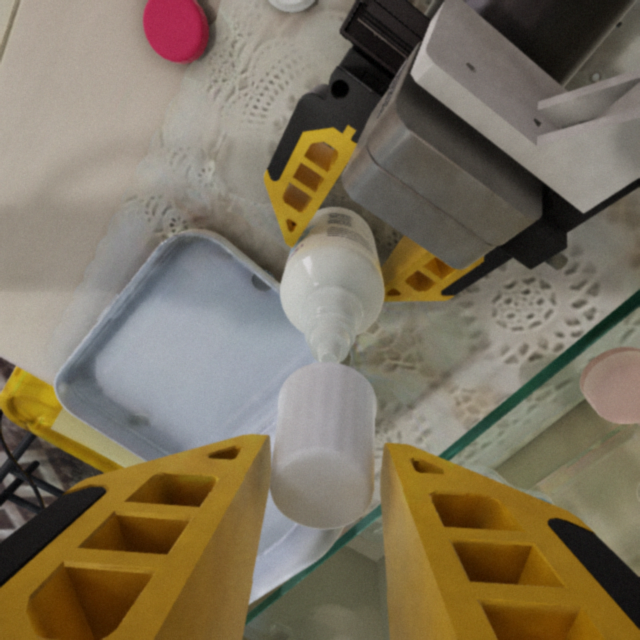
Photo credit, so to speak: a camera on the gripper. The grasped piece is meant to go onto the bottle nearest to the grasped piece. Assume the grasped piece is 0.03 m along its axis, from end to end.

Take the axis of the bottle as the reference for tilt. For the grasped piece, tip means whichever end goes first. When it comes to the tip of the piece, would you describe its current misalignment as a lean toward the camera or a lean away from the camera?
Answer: Away

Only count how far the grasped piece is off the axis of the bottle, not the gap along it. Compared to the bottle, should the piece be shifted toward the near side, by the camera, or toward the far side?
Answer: Toward the far side, 5.9 mm.

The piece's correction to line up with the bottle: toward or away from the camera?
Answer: Away

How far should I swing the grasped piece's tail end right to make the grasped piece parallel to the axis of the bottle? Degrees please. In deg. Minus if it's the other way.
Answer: 0

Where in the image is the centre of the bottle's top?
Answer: (329, 359)

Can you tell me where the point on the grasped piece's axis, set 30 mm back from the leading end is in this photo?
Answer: (321, 492)

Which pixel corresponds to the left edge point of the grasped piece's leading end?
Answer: (278, 400)

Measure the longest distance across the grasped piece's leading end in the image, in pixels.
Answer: 98 px

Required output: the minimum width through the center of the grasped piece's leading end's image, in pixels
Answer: 82 px

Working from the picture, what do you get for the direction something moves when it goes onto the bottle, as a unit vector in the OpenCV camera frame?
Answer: [0.05, -0.46, 0.89]

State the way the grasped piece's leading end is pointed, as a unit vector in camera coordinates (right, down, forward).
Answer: [0.06, -0.39, 0.92]

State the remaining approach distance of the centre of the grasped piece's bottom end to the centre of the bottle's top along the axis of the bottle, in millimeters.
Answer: 30.1 mm

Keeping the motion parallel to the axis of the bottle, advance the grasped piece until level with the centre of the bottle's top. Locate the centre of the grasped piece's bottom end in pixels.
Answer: (331, 343)

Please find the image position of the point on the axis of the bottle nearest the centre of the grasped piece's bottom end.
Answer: (325, 422)

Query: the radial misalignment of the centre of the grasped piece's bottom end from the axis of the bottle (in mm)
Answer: 5.9 mm
